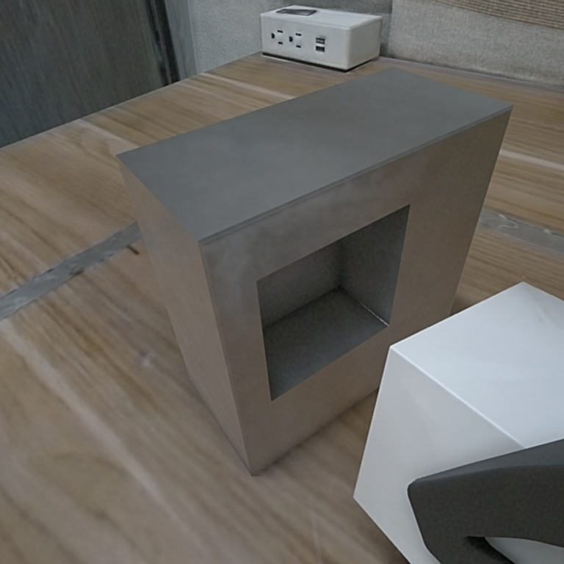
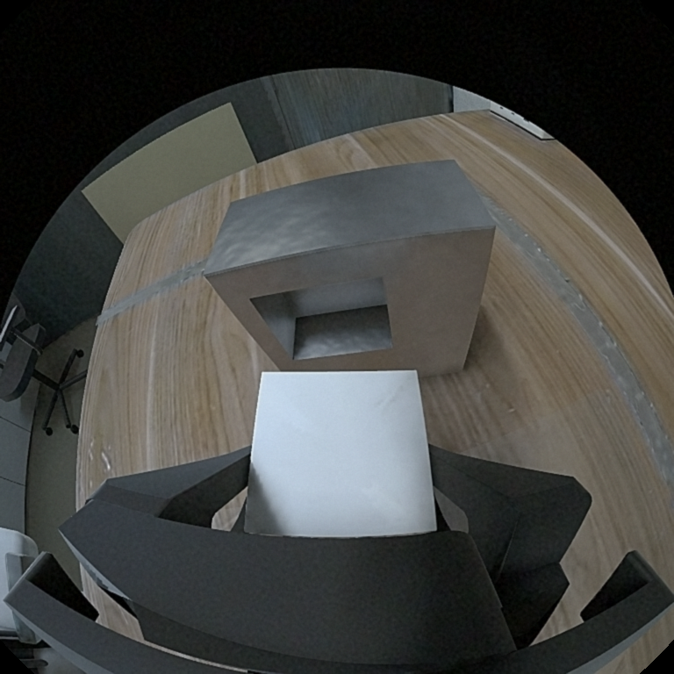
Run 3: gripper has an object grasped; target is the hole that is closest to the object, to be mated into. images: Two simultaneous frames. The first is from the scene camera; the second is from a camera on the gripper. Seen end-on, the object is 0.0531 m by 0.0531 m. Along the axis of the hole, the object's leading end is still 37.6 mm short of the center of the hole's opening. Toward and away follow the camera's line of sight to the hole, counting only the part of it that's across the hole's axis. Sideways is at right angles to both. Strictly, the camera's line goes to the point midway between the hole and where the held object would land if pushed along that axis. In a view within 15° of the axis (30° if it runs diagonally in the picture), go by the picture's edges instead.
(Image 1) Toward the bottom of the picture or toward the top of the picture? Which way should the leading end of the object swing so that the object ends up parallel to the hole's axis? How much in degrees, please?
4° up
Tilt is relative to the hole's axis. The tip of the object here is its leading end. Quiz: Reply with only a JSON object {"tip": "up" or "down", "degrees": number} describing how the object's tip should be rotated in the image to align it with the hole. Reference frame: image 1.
{"tip": "up", "degrees": 4}
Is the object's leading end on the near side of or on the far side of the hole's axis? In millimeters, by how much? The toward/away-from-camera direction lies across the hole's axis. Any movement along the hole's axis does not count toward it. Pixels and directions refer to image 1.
4.6 mm to the far side
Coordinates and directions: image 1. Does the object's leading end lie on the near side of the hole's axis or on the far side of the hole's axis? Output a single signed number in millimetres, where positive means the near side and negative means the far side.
-4.6
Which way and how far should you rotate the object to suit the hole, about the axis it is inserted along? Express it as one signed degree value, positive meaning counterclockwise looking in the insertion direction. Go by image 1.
+12°
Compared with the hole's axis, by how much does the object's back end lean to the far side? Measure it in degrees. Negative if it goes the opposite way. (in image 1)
-4
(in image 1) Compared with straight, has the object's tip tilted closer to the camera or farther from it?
Farther from the camera.
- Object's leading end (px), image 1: (437, 389)
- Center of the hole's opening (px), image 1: (337, 308)
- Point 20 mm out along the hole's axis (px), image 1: (382, 347)
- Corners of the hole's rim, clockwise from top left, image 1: (256, 280), (410, 203), (389, 325), (271, 401)
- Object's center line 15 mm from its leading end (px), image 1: (487, 426)
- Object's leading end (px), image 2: (339, 405)
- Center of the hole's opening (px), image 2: (329, 325)
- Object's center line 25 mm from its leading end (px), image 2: (340, 464)
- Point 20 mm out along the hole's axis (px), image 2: (329, 364)
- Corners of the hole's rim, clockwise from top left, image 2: (248, 298), (382, 275), (393, 347), (292, 360)
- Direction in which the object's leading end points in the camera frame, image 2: [0.00, -0.79, 0.62]
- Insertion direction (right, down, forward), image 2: [-0.01, -0.84, 0.54]
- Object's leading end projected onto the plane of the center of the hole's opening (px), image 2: (338, 328)
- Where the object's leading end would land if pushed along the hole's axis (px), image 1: (345, 309)
